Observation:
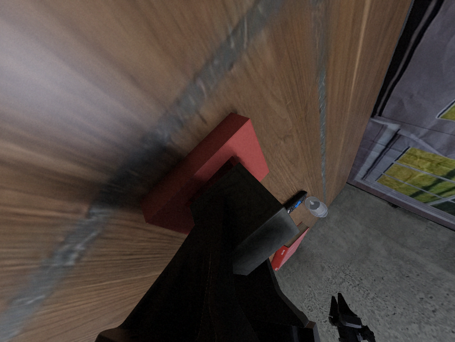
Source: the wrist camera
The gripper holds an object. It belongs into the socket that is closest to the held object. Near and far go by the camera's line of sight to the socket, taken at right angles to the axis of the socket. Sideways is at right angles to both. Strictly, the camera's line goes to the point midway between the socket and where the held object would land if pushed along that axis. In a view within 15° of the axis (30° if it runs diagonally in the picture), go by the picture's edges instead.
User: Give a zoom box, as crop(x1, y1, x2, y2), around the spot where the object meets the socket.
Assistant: crop(130, 100, 300, 270)
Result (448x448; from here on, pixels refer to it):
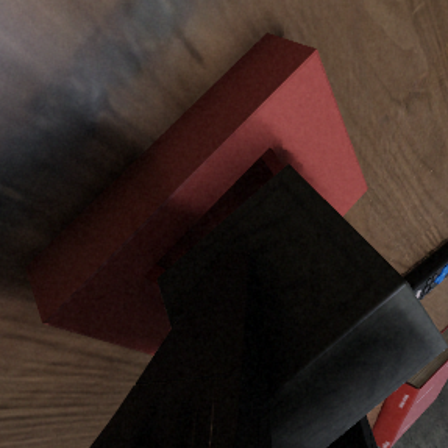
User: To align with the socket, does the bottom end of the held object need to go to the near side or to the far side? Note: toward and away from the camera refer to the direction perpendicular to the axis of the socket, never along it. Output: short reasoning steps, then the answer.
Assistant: Leading end at [262, 255], socket at [245, 243]
Gap along the axis ≈ 13.3 mm
Pushed straight in, it lands at [241, 235]
Its miss has a component of 8.7 px to the near side
Scale that way ≈ 1.55 px/mm
Offset = 8.7 / 1.55 = 5.6 mm
Answer: Far side
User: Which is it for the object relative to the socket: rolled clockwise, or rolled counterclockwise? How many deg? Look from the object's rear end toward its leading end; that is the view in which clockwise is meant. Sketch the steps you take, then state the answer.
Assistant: Across its leading end, its midline runs from [204, 305] to [321, 205]
Matched to the socket, that would run from [202, 304] to [322, 207]
So it's rolled about 3° counterclockwise
Answer: Counterclockwise, 3 degrees
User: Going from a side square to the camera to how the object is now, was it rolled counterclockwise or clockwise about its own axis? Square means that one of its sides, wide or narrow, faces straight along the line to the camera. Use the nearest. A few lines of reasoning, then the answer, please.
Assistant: Across its leading end, its midline runs from [204, 305] to [321, 205]
Square to the camera, that would run from [196, 299] to [326, 213]
So it's rolled about 11° counterclockwise
Answer: Counterclockwise
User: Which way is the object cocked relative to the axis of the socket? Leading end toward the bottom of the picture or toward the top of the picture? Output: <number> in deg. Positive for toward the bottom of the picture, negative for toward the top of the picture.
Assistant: -10
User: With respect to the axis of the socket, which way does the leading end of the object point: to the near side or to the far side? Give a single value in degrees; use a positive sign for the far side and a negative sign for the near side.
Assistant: 7
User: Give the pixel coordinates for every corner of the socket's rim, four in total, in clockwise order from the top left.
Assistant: [270, 146], [318, 220], [225, 320], [142, 276]
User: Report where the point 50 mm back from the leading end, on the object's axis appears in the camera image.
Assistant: [344, 382]
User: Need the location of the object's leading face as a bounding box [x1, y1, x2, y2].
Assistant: [154, 162, 346, 326]
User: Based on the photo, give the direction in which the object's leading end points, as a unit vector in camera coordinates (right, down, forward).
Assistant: [-0.42, -0.52, 0.74]
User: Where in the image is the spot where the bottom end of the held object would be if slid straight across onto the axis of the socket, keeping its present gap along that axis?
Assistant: [265, 264]
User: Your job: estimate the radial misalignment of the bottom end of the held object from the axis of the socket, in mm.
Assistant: 5.8 mm
